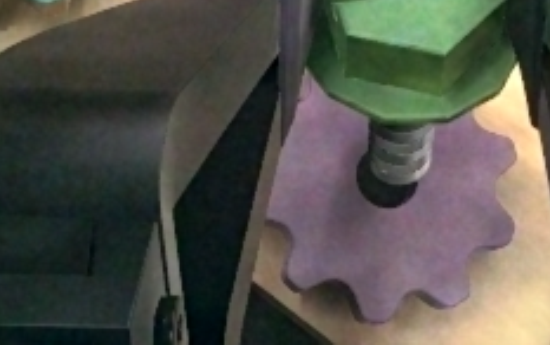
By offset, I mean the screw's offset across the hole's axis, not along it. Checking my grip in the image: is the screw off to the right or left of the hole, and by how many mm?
Right, 0.9 mm
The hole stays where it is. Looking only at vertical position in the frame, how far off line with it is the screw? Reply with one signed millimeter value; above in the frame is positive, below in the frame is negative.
+2.3 mm
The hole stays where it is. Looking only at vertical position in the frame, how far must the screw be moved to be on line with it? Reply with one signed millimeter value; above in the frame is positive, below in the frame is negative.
-2.3 mm
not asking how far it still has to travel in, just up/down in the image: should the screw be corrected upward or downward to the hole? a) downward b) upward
a
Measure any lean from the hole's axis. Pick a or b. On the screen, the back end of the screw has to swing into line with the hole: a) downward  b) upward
a
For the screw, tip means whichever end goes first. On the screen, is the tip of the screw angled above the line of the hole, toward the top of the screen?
No
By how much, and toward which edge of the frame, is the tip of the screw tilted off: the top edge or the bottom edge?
17° toward the bottom edge
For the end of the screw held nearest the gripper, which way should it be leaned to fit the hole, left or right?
right
